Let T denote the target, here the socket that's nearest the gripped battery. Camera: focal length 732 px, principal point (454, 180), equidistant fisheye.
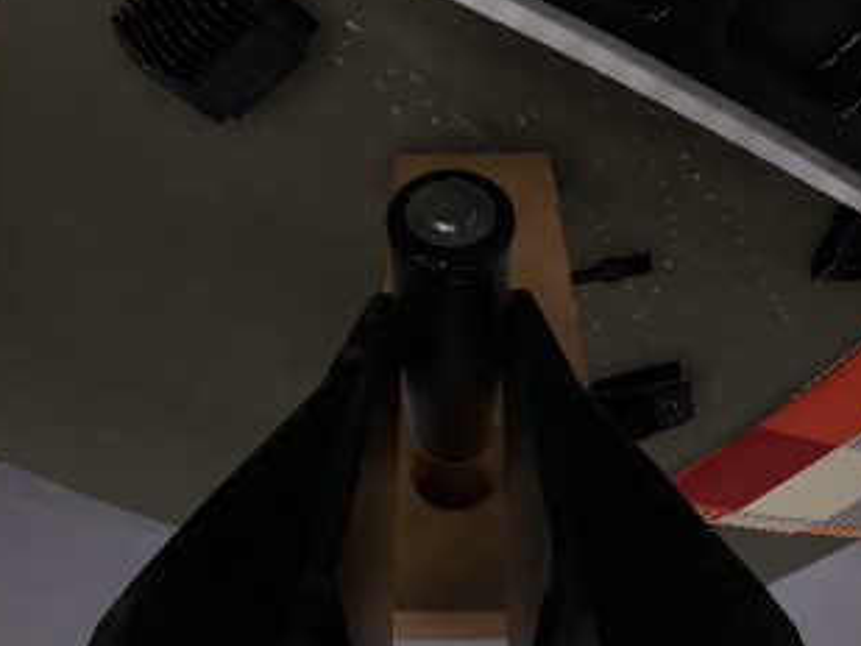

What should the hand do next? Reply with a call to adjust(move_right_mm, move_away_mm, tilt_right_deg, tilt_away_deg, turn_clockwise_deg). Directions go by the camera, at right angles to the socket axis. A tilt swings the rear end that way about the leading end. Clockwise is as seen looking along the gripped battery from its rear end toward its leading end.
adjust(0.1, -1.7, 0, 5, 0)
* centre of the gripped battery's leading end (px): (453, 426)
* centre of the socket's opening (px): (454, 471)
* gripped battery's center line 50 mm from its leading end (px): (451, 286)
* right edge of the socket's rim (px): (498, 470)
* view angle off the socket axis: 27°
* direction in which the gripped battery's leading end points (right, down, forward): [0.01, 0.71, 0.71]
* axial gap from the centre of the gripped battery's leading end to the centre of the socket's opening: 17.6 mm
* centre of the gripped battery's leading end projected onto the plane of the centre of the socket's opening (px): (453, 464)
